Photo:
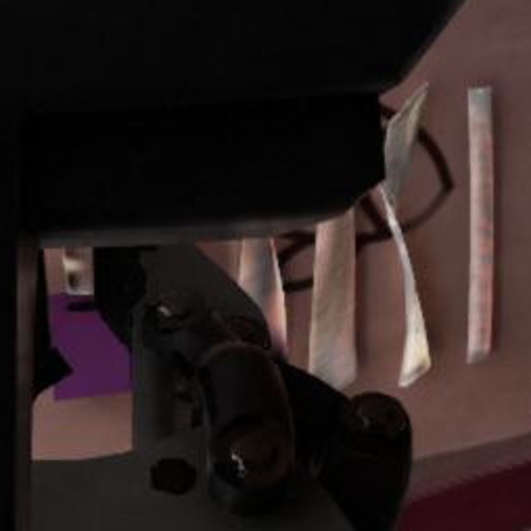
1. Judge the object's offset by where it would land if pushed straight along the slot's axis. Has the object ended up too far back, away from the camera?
Yes

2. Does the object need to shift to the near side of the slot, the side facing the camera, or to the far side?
near

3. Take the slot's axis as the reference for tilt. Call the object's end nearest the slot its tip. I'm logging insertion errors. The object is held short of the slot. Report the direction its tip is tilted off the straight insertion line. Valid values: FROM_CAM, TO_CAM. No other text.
FROM_CAM

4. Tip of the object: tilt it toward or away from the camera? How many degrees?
Toward, 23°

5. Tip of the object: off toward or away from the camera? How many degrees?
Away, 23°
